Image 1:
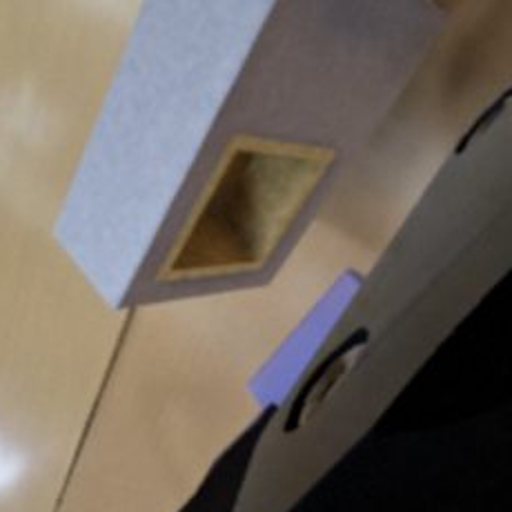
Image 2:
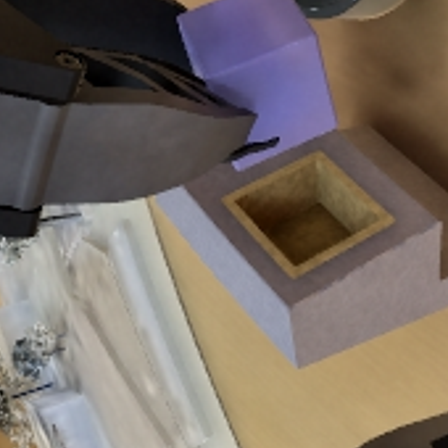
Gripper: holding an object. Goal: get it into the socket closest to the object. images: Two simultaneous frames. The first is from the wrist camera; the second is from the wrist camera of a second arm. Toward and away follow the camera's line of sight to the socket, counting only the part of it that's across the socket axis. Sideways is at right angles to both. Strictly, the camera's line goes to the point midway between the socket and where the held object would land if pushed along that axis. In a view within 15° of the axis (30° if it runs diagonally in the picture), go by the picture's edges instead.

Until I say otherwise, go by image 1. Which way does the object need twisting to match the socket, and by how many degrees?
Counterclockwise, 13°
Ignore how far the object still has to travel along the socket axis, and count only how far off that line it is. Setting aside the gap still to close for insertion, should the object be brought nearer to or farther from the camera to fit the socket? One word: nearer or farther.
farther
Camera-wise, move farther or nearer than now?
Farther
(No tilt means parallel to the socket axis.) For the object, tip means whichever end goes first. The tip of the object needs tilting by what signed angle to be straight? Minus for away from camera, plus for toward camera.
+11°
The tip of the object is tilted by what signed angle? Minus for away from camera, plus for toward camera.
-11°
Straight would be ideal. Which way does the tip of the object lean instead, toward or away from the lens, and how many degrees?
Away from the lens, 11°
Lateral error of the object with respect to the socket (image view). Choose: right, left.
Left
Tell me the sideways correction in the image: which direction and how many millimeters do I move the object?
Right, 4.0 mm
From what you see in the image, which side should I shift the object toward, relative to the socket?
The right
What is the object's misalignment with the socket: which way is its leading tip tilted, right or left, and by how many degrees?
Right, 2 degrees
